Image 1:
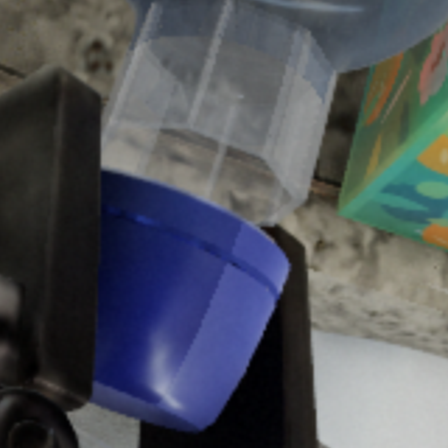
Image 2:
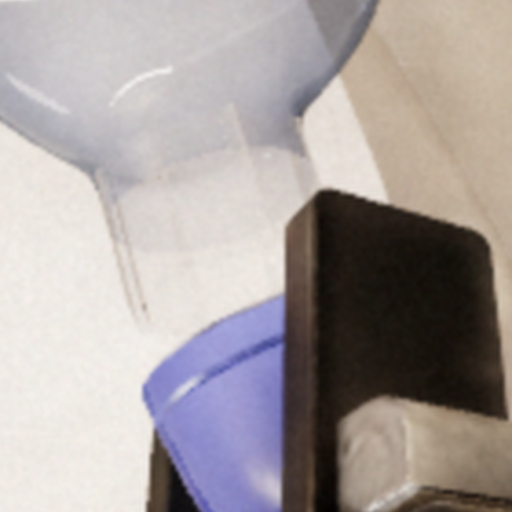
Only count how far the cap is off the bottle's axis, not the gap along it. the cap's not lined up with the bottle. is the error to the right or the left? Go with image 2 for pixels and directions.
to the right

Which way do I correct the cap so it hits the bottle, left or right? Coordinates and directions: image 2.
left

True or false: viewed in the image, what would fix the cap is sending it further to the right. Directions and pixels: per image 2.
False

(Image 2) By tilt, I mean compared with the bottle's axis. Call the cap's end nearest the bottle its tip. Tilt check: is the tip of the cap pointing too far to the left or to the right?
left

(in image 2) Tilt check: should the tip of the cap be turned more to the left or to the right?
right

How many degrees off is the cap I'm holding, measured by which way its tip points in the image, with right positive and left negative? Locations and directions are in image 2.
-7°

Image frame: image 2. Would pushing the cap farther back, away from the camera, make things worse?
Yes

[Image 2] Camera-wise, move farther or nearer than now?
Nearer

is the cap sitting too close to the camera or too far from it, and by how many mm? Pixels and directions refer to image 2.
too far from the camera, 2.0 mm
